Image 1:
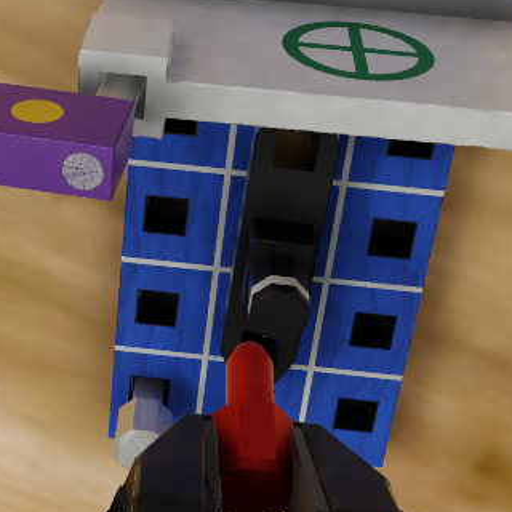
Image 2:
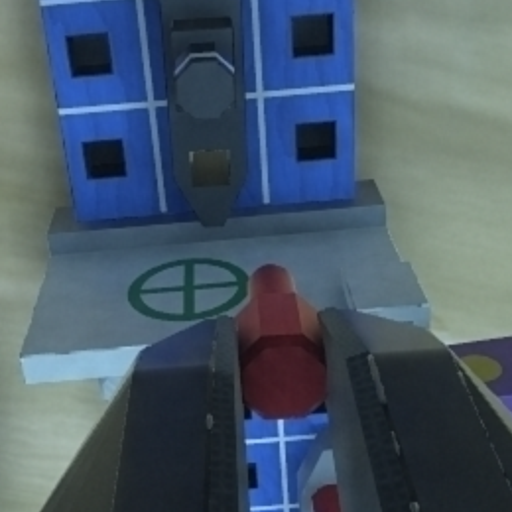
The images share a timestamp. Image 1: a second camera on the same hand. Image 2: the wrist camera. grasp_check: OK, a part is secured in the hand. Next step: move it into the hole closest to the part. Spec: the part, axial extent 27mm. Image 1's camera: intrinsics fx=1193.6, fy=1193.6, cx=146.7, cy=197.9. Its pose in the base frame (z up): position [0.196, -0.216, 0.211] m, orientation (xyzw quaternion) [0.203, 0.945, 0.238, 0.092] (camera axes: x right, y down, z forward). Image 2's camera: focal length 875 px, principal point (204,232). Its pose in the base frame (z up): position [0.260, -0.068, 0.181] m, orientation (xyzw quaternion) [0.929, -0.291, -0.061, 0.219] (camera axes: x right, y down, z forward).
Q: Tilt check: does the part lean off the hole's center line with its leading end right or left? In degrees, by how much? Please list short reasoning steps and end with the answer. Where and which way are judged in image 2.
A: Leading end at (269,276)
20 mm back along its center line: (279,350)
If it were straight, that would be at (283,359)
The difference has a component of 2.7 px left
At about 8.5 px/mm, that's 2.7 / 8.5 = 0.3 mm
Its rear end leans asin(0.3 / 20) = 1° that way, so its leading end points right
=> 1 degree right
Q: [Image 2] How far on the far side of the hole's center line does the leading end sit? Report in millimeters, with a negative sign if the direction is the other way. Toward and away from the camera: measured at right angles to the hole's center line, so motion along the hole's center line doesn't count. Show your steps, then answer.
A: Image 2: leading end at (269,276), hole at (210,168)
Image 1: leading end at (249,351), hole at (296,150)
Let g be the gap along the axis, d the offset away from image 2's camera, and s the offset to the right in image 2
s ≈ 7.8 mm
In image 2 it looks 15.4 mm out along the axis: 0.38 g + 0.92 d - 0.06 s = 15.4
In image 1 it looks 27.6 mm out along the axis: 0.45 g - 0.88 d - 0.15 s = 27.6
Solving: g = 54.0 mm, d = -5.1 mm
=> -5.1
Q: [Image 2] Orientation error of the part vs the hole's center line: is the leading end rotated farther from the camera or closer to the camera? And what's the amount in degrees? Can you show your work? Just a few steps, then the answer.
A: If it were straight, the part would be seen about 30° from end-on
It's seen about 26° from end-on
Its rear end leans 30 - 26 = 4° closer to the camera, so its leading end points farther from the camera
=> 4 degrees farther
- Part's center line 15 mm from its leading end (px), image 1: (250,426)
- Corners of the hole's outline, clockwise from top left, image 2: (189,151), (228,149), (230,185), (192,187)
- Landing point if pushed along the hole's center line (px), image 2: (247,140)
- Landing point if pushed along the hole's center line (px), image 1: (249,171)
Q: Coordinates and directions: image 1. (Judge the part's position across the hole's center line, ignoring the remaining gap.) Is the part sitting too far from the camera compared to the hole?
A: Yes
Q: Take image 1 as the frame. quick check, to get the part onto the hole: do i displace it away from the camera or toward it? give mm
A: toward the camera, 3.9 mm
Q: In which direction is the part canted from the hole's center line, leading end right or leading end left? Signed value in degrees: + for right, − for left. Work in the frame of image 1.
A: 0
